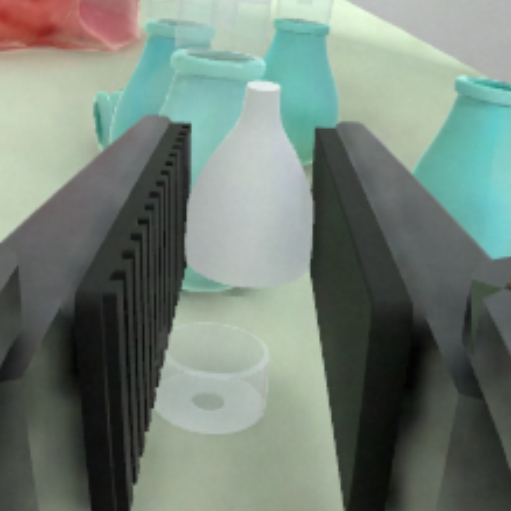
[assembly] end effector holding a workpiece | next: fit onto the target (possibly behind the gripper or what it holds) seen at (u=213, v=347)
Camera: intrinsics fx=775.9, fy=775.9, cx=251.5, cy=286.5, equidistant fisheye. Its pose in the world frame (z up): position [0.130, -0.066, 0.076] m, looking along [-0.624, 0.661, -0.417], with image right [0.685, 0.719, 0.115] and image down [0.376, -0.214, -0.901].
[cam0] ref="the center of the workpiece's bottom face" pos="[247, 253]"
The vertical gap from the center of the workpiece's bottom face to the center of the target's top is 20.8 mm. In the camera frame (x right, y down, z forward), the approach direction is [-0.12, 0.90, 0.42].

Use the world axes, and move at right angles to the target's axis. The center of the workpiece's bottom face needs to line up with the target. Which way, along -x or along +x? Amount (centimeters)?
0.78 cm -x
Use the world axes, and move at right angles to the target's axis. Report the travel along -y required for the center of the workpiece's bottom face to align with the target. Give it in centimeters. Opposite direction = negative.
-0.29
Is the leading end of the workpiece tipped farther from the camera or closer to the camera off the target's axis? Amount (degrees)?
7° farther
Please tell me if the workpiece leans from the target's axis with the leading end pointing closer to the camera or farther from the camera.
farther
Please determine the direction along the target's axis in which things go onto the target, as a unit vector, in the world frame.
[0.00, 0.00, -1.00]
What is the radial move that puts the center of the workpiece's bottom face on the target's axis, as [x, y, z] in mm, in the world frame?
[-7.8, 2.9, 0.0]
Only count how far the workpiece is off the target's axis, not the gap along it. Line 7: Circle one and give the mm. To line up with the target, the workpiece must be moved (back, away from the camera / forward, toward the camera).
Back, away from the camera, 7.6 mm
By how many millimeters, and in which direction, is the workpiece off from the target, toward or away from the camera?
7.6 mm toward the camera
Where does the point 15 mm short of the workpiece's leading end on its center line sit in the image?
[256, 160]
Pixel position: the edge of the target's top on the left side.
[157, 340]
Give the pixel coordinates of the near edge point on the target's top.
[209, 377]
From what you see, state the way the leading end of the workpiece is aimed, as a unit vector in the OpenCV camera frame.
[-0.09, 0.84, 0.53]
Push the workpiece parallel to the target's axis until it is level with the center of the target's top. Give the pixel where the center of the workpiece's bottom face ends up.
[232, 372]
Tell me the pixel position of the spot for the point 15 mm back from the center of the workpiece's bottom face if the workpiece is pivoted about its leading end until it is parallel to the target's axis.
[259, 156]
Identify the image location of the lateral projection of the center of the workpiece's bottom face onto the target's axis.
[226, 232]
